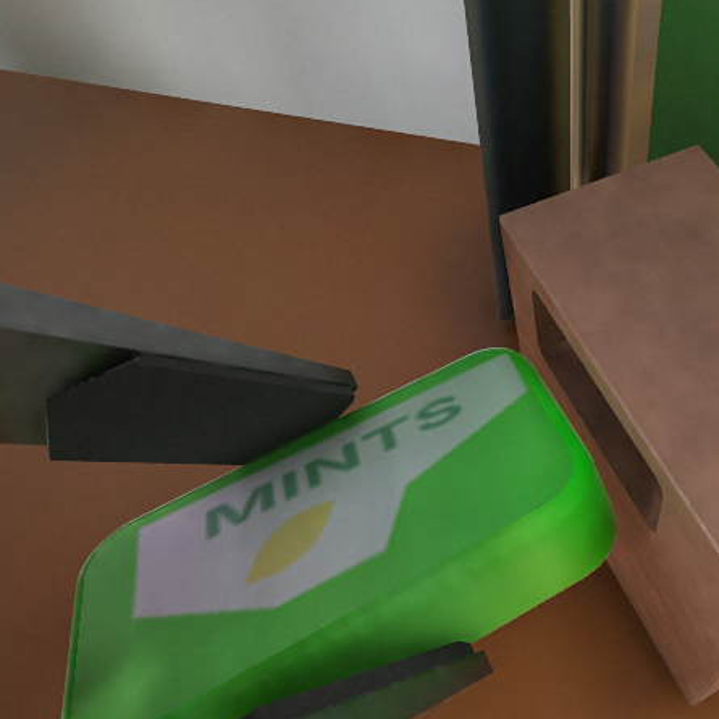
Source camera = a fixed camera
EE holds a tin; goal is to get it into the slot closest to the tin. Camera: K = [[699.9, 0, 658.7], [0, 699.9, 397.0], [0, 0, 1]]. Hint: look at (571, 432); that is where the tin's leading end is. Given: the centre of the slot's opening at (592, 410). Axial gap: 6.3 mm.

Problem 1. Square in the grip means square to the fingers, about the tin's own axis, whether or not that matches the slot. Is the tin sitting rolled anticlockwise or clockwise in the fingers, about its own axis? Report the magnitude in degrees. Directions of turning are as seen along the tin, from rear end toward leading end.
anticlockwise, 25°
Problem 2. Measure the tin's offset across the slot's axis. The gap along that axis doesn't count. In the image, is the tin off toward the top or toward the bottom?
Bottom
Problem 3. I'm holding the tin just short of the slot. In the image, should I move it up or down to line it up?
up
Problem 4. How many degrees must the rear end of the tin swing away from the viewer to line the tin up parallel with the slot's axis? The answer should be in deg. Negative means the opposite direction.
-7
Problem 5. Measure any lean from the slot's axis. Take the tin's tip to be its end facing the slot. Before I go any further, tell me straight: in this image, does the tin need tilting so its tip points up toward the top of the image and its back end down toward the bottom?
No
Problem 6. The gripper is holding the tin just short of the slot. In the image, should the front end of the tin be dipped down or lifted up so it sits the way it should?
down
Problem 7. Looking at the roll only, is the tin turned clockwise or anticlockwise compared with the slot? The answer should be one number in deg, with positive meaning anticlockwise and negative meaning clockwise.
19
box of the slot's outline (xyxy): [530, 283, 664, 537]
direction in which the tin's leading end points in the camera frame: [0.86, -0.46, 0.21]
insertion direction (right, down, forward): [0.85, -0.42, 0.32]
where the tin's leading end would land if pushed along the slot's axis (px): (599, 418)
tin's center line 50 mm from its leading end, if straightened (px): (311, 558)
